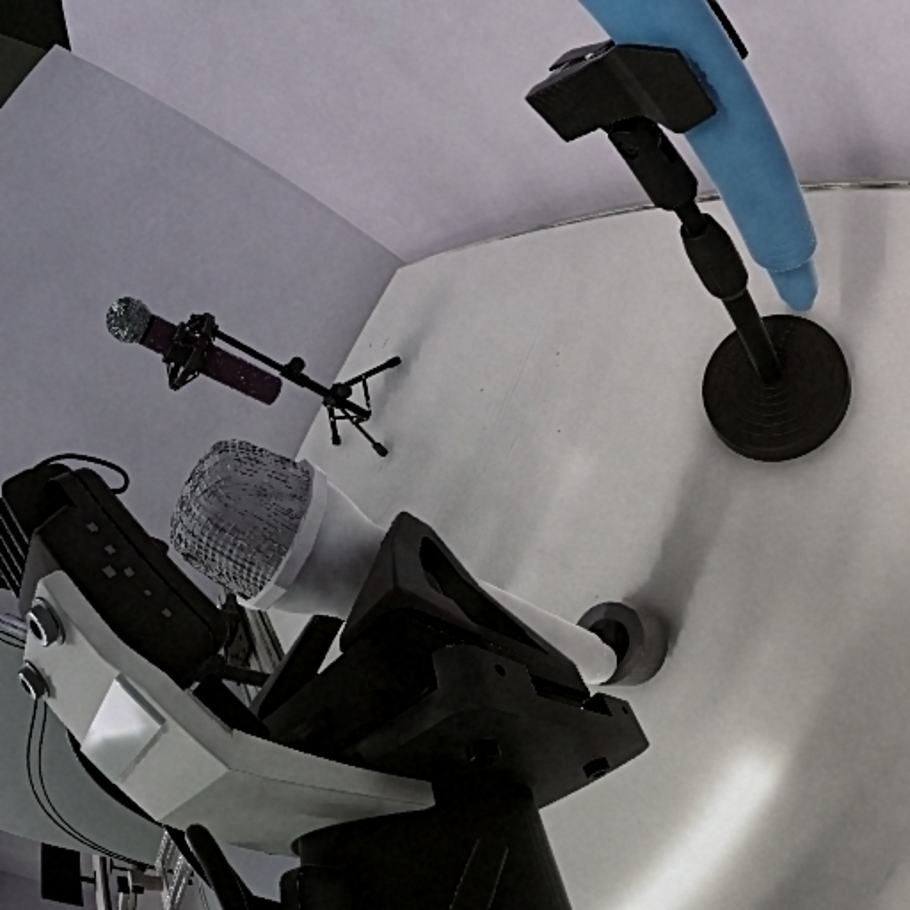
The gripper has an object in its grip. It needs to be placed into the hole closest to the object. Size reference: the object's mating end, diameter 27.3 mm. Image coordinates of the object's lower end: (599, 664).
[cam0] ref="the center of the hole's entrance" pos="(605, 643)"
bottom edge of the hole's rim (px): (600, 668)
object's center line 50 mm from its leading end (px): (554, 649)
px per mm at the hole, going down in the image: 1.6
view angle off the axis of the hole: 29 degrees
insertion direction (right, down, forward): [0.72, 0.40, 0.57]
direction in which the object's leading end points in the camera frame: [0.69, 0.48, 0.54]
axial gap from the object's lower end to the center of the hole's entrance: 4.3 mm
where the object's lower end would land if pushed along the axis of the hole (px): (602, 664)
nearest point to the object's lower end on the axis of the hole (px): (602, 642)

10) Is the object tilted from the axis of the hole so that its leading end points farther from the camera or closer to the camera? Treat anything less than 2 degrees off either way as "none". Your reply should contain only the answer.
none

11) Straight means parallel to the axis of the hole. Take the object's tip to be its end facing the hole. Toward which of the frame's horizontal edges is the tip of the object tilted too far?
Toward the bottom edge

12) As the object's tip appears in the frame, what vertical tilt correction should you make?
Tip tilted up
